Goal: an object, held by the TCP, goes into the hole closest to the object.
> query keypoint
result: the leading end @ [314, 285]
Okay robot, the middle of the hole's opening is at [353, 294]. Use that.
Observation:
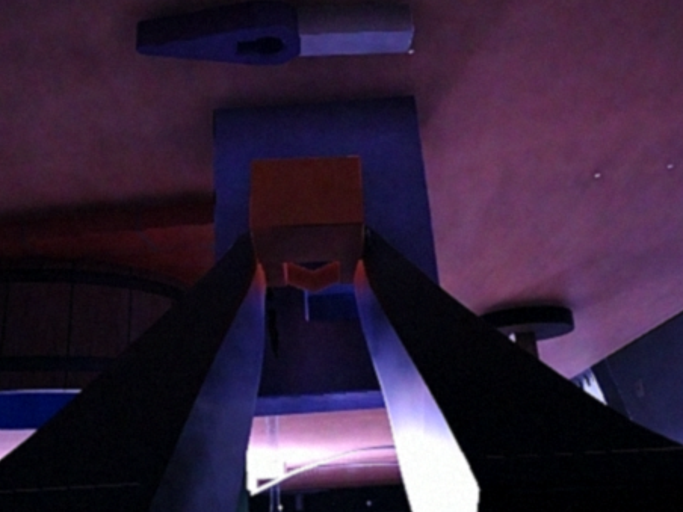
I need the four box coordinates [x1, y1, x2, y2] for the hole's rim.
[303, 267, 404, 321]

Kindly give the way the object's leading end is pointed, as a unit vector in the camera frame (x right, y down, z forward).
[0.03, 0.51, 0.86]

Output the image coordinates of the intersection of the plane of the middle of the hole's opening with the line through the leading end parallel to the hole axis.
[315, 298]

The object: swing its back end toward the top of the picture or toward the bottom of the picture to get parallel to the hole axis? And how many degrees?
Down, 8.6 degrees

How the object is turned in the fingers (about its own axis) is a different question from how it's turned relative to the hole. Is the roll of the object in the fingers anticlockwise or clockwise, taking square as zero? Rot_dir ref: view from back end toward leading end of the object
Clockwise

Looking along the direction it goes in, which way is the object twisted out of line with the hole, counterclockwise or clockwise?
It's twisted 2.0° clockwise out of line.
